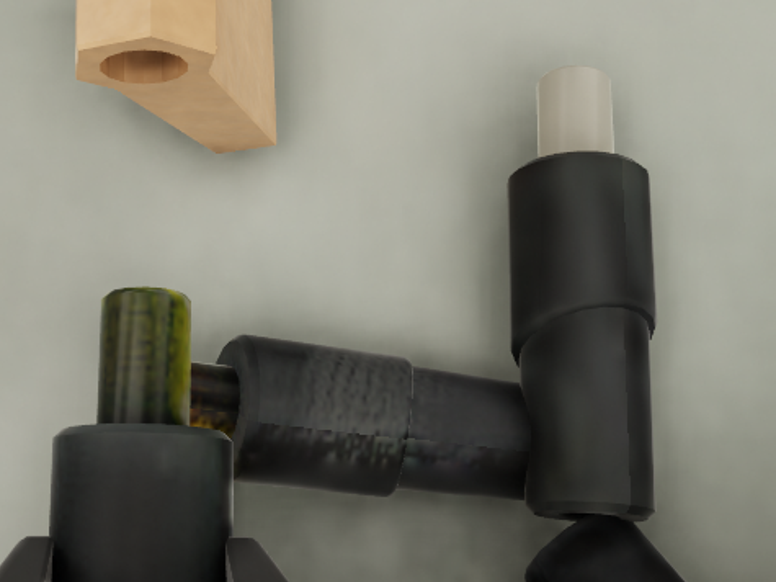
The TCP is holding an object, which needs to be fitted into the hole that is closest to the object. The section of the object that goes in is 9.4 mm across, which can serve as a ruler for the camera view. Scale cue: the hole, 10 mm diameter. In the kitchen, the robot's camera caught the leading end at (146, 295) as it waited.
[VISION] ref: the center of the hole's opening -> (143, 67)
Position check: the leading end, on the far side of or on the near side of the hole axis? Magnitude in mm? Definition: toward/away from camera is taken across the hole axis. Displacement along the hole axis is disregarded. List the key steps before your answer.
Leading end at (146, 295), hole at (143, 67)
Gap along the axis ≈ 26.5 mm
Pushed straight in, it lands at (145, 56)
Its miss has a component of 11.0 px to the near side
Scale that way ≈ 3.49 px/mm
Offset = 11.0 / 3.49 = 3.2 mm
So: 3.2 mm to the near side
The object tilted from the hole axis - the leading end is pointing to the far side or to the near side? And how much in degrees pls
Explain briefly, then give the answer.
If it were straight, the object would be seen about 79° from end-on
It's seen about 77° from end-on
Its tail end leans 79 - 77 = 2° to the near side, so its leading end points to the far side
So: 2 degrees to the far side
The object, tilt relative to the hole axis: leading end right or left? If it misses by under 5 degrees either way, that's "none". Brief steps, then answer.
Leading end at (146, 295)
20 mm back along its center line: (141, 496)
If it were straight, that would be at (147, 496)
The difference has a component of 5.5 px left
At about 10.23 px/mm, that's 5.5 / 10.23 = 0.5 mm
Its tail end leans asin(0.5 / 20) = 1° that way, so its leading end points right
So: none
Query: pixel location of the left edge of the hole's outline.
(98, 67)
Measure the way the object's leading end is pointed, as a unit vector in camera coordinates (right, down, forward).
[0.02, -0.95, 0.30]
